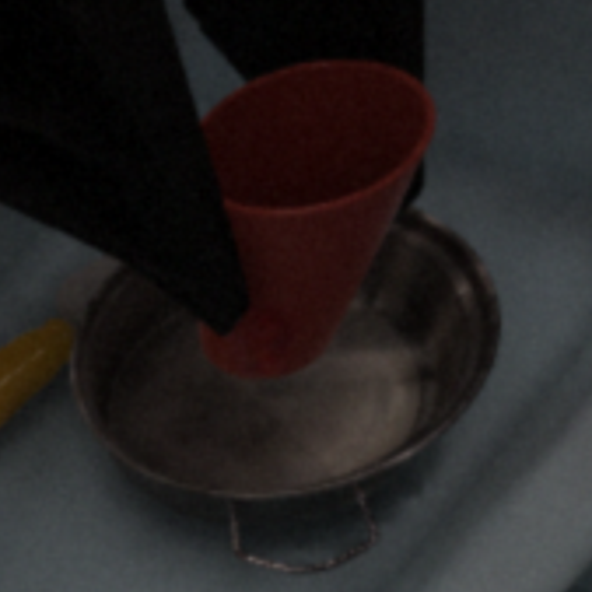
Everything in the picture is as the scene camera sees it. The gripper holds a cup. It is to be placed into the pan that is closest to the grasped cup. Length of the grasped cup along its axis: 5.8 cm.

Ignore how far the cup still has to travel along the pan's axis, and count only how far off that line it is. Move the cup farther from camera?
Yes
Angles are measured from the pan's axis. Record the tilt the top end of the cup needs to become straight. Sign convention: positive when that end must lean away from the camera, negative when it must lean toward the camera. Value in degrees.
-3°
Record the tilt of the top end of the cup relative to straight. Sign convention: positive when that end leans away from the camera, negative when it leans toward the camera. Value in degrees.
3°
